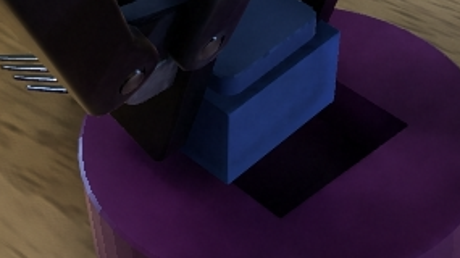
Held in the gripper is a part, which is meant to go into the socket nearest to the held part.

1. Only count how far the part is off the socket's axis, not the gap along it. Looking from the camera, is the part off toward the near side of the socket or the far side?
Far side
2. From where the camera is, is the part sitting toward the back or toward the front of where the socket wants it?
back
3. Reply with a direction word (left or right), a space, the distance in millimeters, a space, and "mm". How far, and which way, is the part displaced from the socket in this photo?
left 12 mm
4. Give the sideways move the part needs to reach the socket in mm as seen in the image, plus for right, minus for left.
+12 mm
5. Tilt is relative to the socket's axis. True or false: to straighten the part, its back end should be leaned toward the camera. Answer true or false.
false
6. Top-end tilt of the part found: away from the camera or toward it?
The top end is tilted 4° toward the camera.
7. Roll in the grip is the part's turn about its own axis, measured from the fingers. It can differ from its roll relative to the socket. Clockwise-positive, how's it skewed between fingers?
-2°
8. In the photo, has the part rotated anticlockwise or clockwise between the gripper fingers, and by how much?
It has rotated 2° anticlockwise between the fingers.
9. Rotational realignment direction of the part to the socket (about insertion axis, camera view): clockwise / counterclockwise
clockwise
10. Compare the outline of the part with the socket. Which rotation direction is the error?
Counterclockwise
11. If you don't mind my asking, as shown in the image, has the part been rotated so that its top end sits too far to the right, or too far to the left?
Its top end sits 4° too far to the right.
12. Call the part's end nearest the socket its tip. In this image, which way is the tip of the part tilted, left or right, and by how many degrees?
Left, 4 degrees
